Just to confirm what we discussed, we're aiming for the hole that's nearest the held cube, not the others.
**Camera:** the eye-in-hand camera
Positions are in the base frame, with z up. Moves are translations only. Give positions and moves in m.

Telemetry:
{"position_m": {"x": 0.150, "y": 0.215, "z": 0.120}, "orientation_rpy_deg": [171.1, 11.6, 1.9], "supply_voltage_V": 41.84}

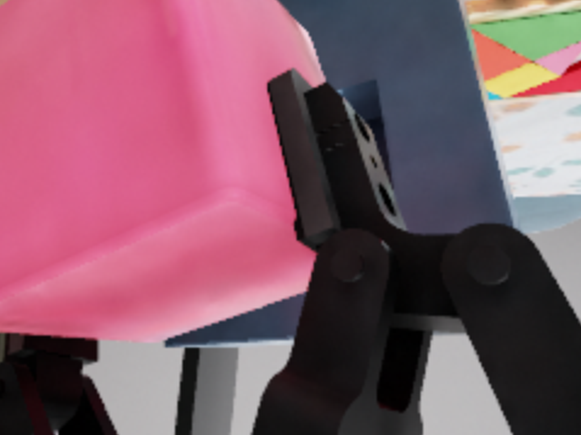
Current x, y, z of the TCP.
{"x": 0.150, "y": 0.215, "z": 0.120}
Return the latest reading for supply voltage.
41.84 V
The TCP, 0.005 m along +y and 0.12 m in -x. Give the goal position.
{"x": 0.030, "y": 0.220, "z": 0.120}
